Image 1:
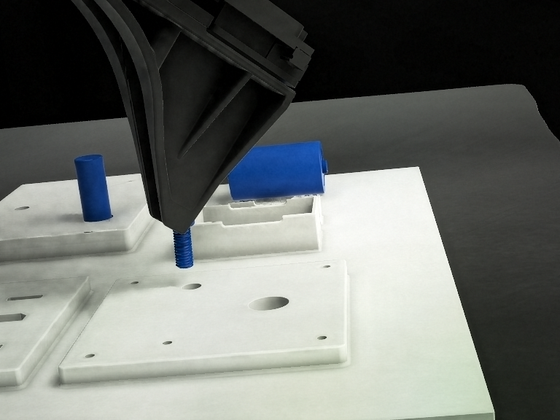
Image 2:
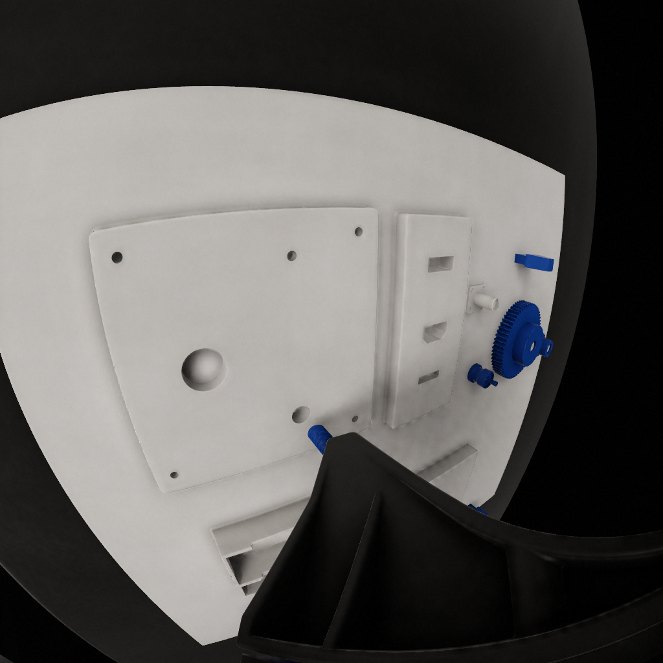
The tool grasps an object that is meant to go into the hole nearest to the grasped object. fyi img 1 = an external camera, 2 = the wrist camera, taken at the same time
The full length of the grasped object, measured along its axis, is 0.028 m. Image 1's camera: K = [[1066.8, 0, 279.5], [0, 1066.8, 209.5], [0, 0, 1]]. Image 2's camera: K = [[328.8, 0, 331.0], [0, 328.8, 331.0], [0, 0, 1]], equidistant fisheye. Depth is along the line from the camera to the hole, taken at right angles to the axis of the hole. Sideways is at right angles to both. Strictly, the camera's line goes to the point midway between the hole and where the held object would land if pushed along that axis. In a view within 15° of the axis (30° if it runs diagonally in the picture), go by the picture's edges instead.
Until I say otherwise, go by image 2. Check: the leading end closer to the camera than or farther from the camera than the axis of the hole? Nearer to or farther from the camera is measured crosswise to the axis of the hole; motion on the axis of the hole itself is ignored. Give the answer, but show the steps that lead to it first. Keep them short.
Image 2: leading end at [316, 431], hole at [301, 415]
Image 1: leading end at [184, 265], hole at [191, 286]
Let g be the gap along the axis, d the offset away from image 2's camera, and s the offset to the right in image 2
s ≈ 0.1 mm
In image 2 it looks 9.8 mm out along the axis: 0.66 g + 0.75 d = 9.8
In image 1 it looks 9.9 mm out along the axis: 0.95 g + 0.28 d - 0.09 s = 9.9
Solving: g = 8.9 mm, d = 5.2 mm
Final answer: farther
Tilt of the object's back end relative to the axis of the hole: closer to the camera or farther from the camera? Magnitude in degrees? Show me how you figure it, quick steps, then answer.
If it were straight, the object would be seen about 45° from end-on
It's seen about 38° from end-on
Its back end leans 45 - 38 = 7° closer to the camera, so its leading end points farther from the camera
Final answer: 7° closer
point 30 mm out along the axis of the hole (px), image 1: [182, 223]
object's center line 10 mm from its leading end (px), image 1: [182, 245]
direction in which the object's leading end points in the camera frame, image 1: [0.05, 0.94, 0.34]
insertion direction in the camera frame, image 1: [0.11, 0.96, 0.24]
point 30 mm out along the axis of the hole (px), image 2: [335, 454]
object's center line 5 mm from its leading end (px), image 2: [320, 437]
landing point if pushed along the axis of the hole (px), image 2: [307, 421]
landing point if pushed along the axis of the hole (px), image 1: [187, 283]
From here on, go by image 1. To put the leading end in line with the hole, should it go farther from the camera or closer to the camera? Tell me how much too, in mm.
5.0 mm closer
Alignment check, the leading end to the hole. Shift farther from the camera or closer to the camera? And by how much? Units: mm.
5.0 mm closer
